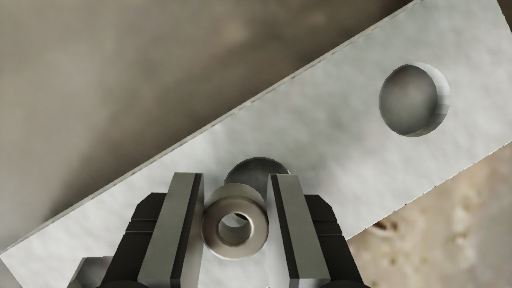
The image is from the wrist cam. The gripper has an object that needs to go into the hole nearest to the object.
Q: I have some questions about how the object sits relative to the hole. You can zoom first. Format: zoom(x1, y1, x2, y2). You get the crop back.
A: zoom(120, 58, 350, 288)
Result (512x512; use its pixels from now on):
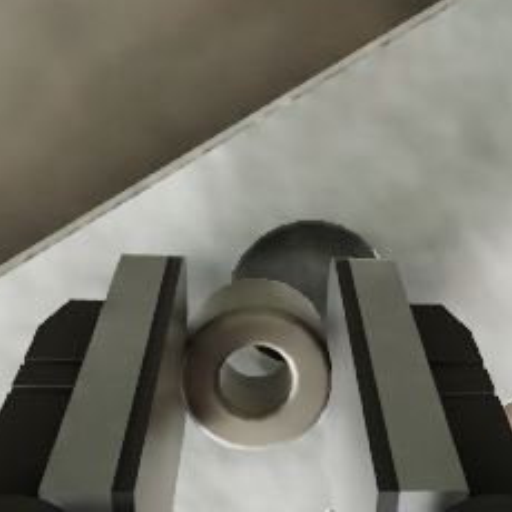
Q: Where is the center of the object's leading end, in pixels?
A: [256, 343]
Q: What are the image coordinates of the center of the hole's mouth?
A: [310, 302]
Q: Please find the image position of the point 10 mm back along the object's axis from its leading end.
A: [255, 378]
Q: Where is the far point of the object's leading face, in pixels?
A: [268, 407]
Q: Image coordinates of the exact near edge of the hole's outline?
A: [296, 221]
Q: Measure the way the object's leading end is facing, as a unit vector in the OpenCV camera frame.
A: [-0.05, -0.21, 0.98]
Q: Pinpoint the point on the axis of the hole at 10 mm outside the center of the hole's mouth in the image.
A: [317, 325]
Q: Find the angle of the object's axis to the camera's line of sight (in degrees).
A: 22
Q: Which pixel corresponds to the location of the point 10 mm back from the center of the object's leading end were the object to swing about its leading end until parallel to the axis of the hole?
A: [257, 371]
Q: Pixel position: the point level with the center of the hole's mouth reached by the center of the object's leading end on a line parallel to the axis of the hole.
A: [255, 338]
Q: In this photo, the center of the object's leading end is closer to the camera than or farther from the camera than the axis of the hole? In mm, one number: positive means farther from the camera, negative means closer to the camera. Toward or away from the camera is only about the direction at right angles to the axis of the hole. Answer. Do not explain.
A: +3
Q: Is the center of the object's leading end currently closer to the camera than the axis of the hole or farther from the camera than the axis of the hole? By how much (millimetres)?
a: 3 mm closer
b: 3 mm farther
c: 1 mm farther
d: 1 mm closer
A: b
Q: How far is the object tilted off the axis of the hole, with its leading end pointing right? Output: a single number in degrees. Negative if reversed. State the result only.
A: +2
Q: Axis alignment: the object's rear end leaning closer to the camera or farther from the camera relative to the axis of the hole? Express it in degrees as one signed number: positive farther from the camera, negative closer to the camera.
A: +4
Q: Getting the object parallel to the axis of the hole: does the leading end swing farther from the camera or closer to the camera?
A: farther
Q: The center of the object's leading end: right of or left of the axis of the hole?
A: left
